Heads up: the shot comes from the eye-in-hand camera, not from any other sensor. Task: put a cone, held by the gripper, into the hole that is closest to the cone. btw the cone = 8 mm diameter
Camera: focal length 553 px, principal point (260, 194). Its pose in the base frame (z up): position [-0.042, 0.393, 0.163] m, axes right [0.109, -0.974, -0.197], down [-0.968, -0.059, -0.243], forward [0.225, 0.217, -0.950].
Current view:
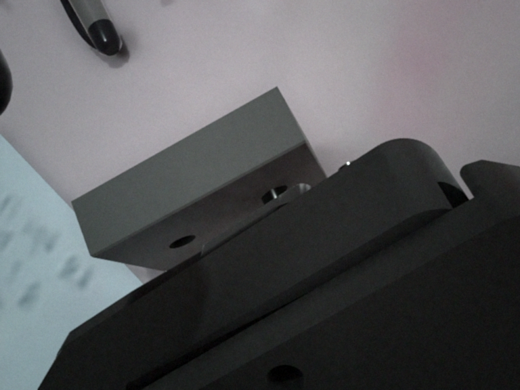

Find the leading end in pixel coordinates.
(273, 193)
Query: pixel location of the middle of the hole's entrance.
(274, 193)
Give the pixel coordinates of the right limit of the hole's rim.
(287, 186)
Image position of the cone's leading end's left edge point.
(261, 199)
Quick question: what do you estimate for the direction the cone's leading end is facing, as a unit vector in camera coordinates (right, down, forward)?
[-0.40, -0.82, 0.41]
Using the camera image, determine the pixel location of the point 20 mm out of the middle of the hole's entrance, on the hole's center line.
(303, 252)
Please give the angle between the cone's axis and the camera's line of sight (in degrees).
66.3 degrees
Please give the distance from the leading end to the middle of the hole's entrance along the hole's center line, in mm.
0 mm
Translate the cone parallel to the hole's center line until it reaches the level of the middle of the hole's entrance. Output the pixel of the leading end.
(272, 192)
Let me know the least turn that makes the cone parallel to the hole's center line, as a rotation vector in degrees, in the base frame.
[3, -5, -1]
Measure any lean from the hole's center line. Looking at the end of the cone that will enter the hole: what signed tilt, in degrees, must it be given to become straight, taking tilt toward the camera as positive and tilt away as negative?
6.4°
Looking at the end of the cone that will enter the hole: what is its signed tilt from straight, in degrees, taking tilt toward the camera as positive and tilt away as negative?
-6.4°
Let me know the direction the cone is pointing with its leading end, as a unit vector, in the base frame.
[0.84, 0.53, -0.11]
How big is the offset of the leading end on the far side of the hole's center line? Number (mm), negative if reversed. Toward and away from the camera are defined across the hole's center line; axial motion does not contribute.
-2
